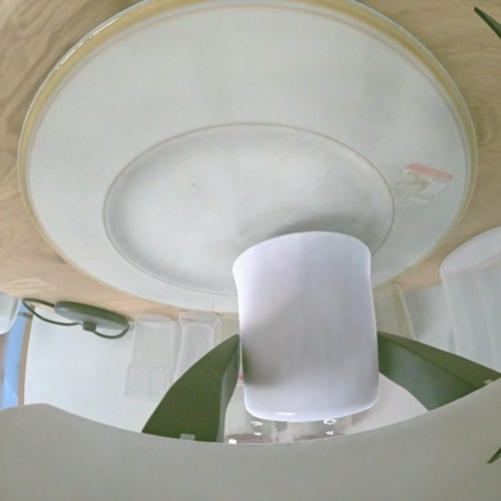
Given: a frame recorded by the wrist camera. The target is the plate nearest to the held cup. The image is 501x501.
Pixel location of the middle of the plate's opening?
x=248, y=262

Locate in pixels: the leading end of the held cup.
x=302, y=269

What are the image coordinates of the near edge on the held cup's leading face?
x=307, y=230

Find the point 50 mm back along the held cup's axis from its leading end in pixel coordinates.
x=309, y=351

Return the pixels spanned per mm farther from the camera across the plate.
0.8

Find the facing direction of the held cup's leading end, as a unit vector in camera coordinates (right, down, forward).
[-0.01, -0.87, 0.49]

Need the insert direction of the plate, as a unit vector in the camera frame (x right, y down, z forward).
[-0.02, -0.88, 0.48]

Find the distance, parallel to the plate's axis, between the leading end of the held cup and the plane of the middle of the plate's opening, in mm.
2 mm

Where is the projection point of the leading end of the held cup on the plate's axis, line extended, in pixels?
x=248, y=266

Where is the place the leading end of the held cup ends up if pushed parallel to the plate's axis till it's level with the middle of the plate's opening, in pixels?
x=301, y=265

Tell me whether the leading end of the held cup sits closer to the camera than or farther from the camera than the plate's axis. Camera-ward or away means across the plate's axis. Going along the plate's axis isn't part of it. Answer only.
Farther

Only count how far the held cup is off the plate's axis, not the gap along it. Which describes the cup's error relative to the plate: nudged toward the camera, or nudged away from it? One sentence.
It's nudged away from the camera.

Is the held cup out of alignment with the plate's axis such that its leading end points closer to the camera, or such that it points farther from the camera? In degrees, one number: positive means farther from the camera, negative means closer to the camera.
1

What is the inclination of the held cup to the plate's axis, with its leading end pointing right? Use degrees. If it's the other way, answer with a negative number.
1

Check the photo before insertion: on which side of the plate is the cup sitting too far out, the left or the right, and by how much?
The right, 32 mm

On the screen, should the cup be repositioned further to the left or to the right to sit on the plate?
It should be repositioned further to the left.
